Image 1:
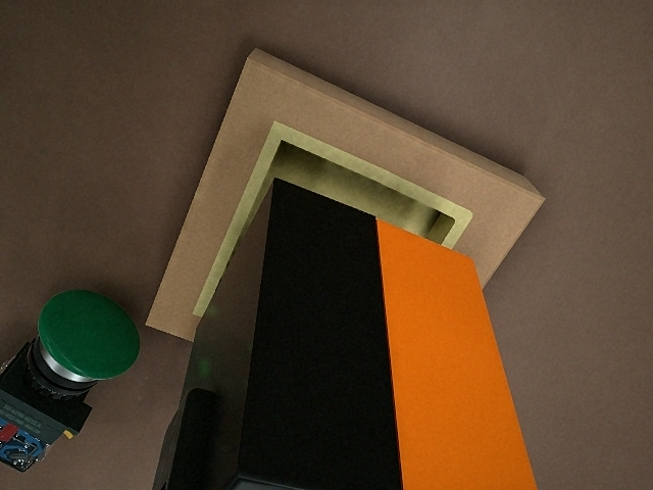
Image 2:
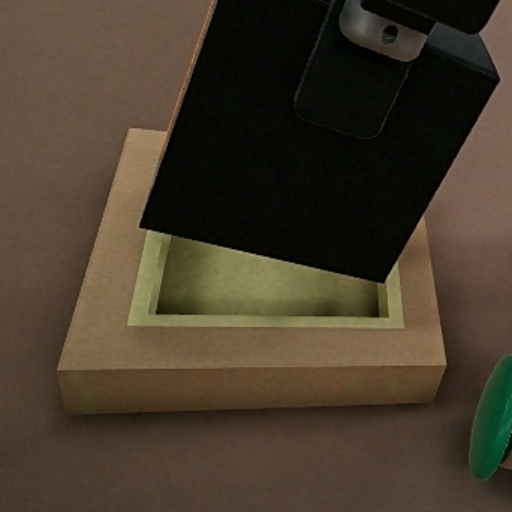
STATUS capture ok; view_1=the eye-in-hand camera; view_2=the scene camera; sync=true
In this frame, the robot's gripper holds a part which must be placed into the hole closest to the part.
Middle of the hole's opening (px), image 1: (327, 265)
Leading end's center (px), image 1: (326, 291)
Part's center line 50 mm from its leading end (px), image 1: (324, 441)
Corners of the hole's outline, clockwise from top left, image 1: (281, 138), (458, 217), (363, 367), (207, 308)
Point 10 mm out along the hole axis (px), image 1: (327, 279)
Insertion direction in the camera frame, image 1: [0.00, -0.46, 0.89]
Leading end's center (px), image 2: (274, 196)
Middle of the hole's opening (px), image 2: (279, 242)
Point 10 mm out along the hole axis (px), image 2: (281, 221)
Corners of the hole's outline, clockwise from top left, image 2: (176, 171), (378, 188), (389, 317), (146, 314)
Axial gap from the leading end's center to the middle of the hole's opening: 23.2 mm
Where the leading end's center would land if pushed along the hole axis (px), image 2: (270, 245)
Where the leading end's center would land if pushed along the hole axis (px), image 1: (325, 256)

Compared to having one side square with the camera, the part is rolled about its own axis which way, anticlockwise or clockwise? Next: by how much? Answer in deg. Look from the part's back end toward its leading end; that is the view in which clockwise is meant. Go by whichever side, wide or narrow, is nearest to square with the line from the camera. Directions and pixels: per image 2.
Anticlockwise, 11 degrees

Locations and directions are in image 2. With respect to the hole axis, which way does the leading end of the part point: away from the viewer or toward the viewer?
Toward

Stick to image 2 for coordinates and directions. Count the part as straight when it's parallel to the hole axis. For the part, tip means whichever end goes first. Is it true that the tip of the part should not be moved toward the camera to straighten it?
Yes

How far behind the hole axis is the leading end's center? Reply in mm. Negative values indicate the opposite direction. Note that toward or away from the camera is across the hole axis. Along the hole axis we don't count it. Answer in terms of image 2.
-2.0

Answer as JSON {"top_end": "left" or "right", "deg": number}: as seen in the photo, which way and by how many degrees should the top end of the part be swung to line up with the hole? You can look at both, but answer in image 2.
{"top_end": "left", "deg": 14}

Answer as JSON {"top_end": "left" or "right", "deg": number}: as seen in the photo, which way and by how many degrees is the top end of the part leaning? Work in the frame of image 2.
{"top_end": "right", "deg": 14}

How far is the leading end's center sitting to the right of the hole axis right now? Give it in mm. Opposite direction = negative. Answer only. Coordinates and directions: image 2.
-2.9

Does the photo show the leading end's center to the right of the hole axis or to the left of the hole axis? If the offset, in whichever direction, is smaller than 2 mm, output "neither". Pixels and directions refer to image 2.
Left

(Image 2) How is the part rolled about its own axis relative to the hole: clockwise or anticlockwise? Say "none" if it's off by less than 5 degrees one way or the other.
none
